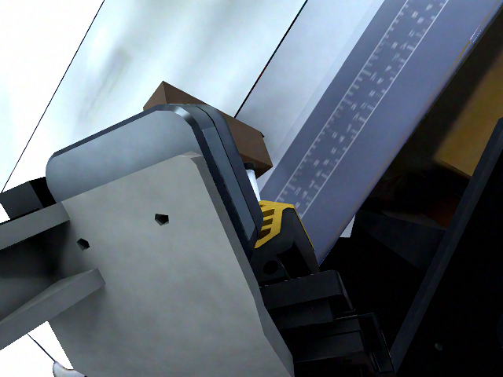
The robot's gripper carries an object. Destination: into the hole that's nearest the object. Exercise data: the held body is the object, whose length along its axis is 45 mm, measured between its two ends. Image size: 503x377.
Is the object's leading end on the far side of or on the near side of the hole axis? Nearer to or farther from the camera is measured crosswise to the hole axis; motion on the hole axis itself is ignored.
far side
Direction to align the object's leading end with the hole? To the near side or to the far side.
near side
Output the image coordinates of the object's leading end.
(248, 172)
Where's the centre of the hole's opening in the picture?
(246, 167)
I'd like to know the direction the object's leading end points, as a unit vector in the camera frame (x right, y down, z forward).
[-0.15, -0.86, 0.49]
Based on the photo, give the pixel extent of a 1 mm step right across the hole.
1.5
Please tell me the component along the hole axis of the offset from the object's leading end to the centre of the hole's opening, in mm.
1.6
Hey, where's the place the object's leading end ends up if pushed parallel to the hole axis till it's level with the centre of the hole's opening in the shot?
(247, 170)
